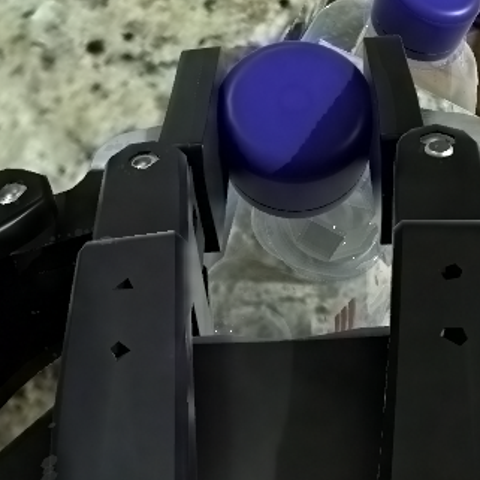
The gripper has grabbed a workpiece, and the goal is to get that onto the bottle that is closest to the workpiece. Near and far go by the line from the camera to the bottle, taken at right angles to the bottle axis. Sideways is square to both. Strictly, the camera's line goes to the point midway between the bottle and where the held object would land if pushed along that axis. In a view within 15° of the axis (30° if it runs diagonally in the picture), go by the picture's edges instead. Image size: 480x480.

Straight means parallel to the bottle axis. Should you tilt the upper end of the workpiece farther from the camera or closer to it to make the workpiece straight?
farther
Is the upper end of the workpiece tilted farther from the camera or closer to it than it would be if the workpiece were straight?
closer
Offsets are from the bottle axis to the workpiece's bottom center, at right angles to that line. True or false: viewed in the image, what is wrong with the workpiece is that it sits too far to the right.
False
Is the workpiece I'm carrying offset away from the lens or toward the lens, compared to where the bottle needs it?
It's offset toward the lens.
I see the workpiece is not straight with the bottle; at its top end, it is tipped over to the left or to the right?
It is tipped to the left.
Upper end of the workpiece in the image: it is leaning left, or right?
left
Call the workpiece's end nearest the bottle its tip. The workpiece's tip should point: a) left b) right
a
